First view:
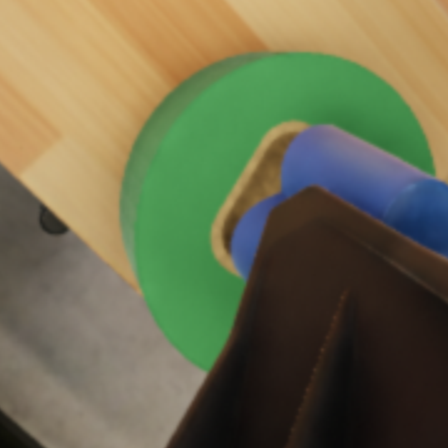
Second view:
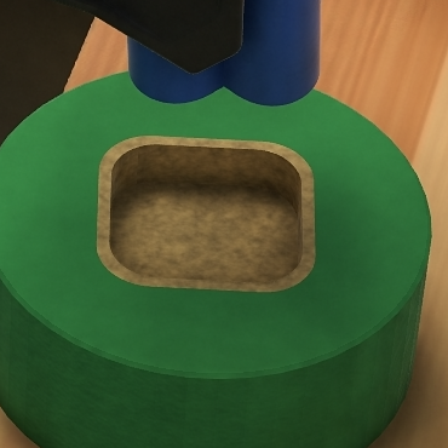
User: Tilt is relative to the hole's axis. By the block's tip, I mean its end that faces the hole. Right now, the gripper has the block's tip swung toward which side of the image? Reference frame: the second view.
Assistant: Right
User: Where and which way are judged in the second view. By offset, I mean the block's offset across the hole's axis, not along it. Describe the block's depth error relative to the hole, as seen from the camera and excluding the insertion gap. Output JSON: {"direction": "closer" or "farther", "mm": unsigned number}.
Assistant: {"direction": "farther", "mm": 11.5}
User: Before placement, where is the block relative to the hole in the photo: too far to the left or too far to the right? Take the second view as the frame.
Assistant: It's too far to the right.
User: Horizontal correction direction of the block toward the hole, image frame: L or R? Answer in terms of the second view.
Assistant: L
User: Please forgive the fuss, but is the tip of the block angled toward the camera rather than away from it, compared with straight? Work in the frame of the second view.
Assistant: No
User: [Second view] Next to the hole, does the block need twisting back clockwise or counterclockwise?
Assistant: counterclockwise
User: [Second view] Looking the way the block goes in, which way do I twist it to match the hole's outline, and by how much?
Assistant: Counterclockwise, 2°
